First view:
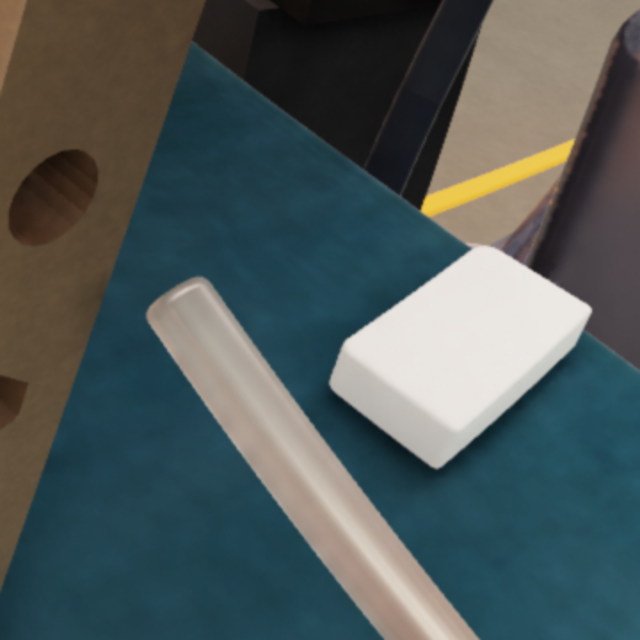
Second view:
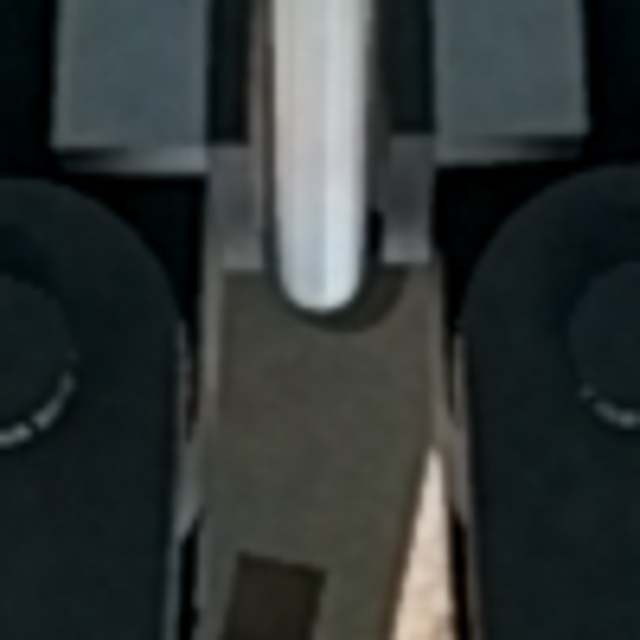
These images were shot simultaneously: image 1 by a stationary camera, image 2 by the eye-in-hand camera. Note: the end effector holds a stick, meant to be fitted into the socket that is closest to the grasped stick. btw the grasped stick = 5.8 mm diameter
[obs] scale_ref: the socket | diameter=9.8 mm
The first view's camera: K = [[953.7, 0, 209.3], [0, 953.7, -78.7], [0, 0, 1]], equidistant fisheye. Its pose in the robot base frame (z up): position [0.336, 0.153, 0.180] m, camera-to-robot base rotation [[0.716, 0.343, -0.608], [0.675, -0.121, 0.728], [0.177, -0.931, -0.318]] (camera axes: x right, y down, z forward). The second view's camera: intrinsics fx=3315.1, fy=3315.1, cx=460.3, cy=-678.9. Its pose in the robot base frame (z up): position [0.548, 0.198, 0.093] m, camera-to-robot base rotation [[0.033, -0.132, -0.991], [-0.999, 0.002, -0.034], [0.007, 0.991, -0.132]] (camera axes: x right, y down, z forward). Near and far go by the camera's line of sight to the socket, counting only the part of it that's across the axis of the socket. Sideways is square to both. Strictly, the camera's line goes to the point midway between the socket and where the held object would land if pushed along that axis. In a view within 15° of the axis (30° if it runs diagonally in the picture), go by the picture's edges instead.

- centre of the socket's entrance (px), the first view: (54, 198)
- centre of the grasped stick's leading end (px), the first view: (172, 292)
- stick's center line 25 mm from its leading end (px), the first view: (354, 542)
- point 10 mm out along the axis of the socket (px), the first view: (133, 262)
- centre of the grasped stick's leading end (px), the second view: (320, 272)
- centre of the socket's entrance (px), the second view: (343, 268)
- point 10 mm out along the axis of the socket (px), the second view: (343, 288)
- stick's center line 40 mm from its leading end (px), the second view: (320, 72)
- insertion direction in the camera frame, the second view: [-0.03, 0.13, 0.99]
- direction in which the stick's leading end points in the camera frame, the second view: [-0.04, 0.55, 0.83]
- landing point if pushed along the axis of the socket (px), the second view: (321, 246)
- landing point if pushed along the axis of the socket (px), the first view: (67, 208)
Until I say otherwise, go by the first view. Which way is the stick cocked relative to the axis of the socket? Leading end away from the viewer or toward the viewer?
toward
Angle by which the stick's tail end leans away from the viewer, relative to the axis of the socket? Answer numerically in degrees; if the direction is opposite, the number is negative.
19
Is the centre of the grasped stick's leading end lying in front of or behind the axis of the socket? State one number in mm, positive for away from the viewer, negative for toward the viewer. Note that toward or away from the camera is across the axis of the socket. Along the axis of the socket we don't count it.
2.4
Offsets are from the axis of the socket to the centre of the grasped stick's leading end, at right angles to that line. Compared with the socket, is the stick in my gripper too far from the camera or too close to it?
It's too far from the camera.
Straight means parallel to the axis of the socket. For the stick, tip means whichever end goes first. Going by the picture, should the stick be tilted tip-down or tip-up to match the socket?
tip-down
